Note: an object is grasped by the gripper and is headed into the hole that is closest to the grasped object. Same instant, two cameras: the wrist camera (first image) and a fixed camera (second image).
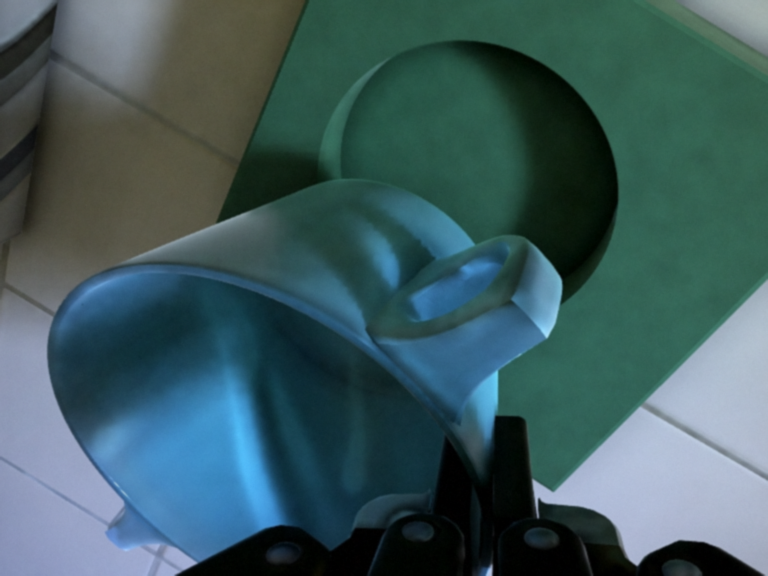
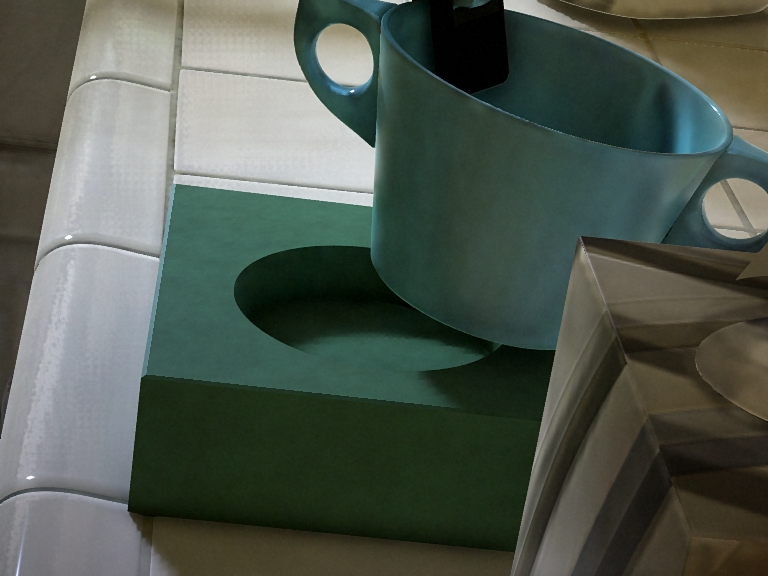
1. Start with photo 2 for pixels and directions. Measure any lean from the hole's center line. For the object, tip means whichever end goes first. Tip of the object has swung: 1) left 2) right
1

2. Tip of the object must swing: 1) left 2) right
2

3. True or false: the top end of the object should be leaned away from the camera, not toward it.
False

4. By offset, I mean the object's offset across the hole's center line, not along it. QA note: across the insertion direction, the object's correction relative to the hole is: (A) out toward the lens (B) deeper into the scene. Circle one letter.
B

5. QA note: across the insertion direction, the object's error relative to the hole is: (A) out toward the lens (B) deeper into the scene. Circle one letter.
A

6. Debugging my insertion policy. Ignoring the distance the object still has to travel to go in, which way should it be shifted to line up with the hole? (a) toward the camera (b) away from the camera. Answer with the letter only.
b

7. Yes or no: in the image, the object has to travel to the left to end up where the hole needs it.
Yes
